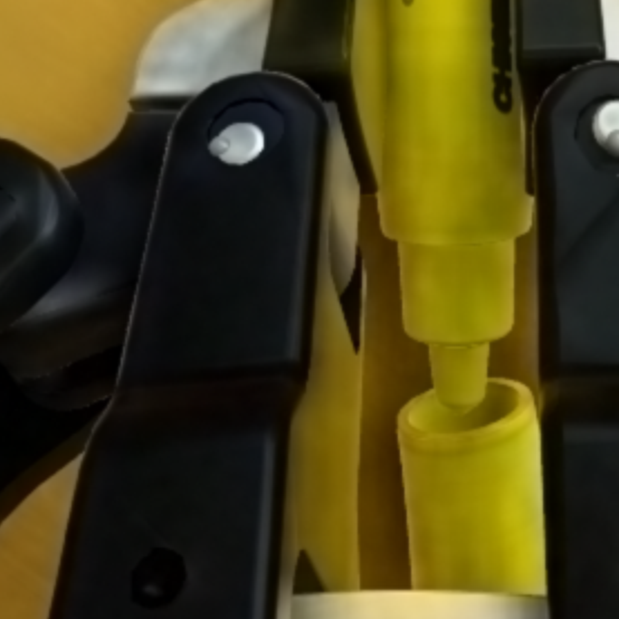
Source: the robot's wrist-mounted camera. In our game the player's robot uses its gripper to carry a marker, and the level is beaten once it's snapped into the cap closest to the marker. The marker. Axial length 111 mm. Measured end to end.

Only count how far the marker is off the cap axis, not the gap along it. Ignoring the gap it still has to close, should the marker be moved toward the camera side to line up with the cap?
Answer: No
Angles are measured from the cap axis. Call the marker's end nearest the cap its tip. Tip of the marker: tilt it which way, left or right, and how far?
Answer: 8° to the right
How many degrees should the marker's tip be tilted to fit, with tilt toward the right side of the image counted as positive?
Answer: 8°
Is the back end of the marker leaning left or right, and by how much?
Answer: Right, 8°
